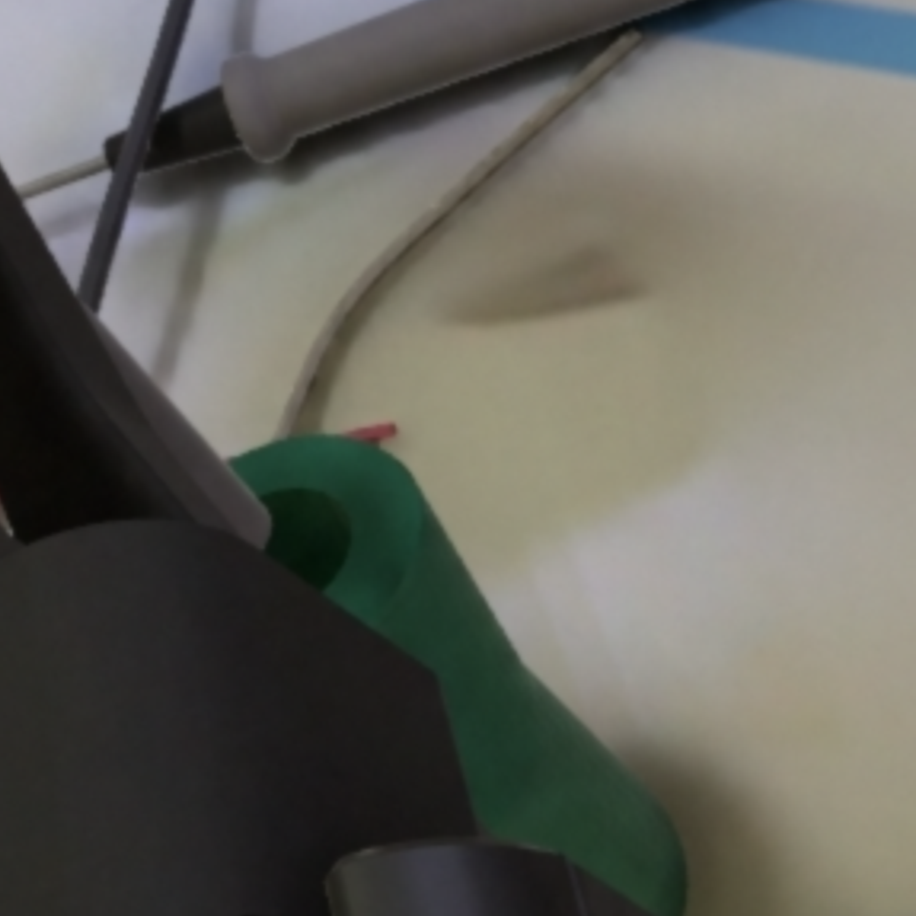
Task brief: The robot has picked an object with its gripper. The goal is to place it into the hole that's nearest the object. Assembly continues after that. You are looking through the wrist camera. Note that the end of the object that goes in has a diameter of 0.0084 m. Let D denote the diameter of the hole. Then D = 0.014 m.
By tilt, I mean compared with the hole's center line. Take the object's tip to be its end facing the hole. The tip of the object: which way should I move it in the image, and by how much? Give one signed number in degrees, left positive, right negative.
11.5°
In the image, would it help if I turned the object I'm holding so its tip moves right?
No
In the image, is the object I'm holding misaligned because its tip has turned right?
Yes
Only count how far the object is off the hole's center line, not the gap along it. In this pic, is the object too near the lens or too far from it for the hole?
Too near
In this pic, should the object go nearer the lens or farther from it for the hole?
Farther
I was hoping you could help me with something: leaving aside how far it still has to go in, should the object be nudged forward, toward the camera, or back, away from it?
back
